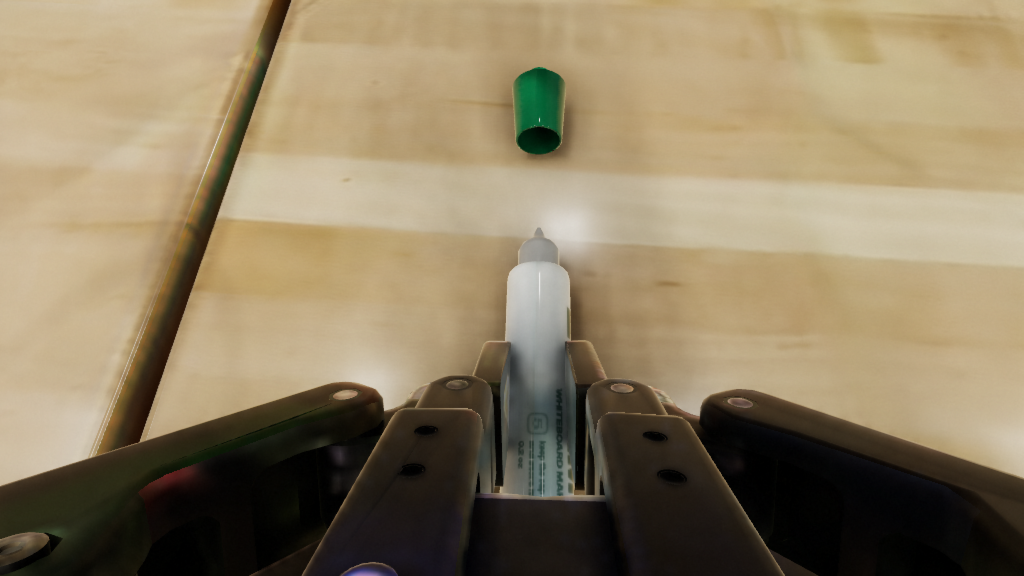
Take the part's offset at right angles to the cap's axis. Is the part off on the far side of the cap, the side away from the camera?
No
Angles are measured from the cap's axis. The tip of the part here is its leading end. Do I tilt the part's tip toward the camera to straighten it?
Yes.
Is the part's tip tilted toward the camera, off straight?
No.
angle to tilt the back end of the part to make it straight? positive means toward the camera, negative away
-2.9°
